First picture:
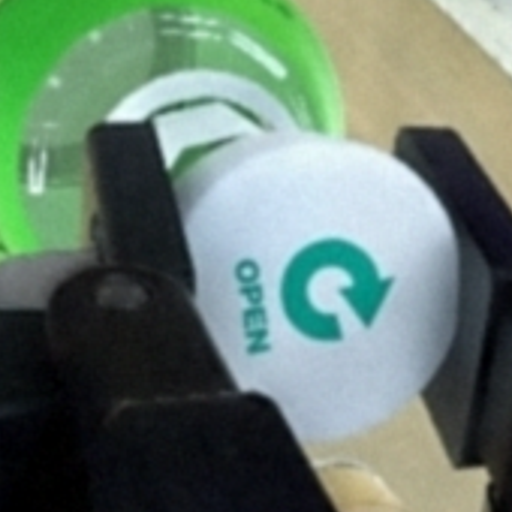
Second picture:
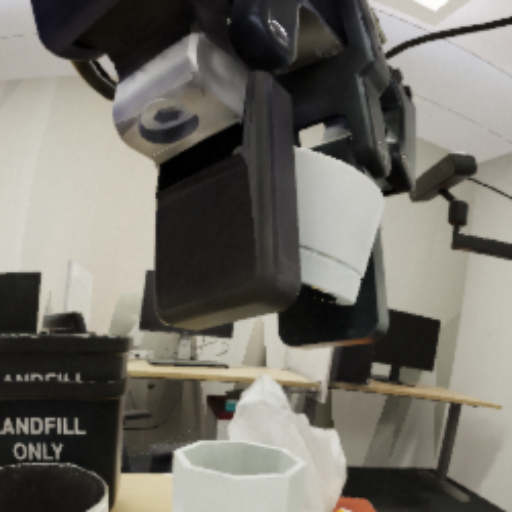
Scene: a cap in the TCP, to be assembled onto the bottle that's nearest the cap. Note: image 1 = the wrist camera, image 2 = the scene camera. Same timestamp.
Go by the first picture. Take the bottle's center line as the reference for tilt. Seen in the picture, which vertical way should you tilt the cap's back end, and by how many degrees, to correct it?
Down, 9°
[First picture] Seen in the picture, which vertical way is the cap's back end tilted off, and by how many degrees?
Up, 9°
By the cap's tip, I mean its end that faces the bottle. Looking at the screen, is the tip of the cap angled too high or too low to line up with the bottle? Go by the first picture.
Too low
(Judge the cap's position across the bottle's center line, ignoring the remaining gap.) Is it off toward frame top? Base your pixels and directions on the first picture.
Yes
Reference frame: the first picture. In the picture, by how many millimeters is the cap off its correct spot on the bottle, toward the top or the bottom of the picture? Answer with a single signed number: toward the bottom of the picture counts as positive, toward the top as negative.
-1.4 mm
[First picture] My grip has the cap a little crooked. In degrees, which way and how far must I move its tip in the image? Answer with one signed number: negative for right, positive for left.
4°
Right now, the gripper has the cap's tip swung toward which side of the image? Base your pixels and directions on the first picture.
Right
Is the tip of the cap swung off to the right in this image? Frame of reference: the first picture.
Yes.
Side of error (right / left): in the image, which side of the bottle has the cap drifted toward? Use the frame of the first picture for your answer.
Left
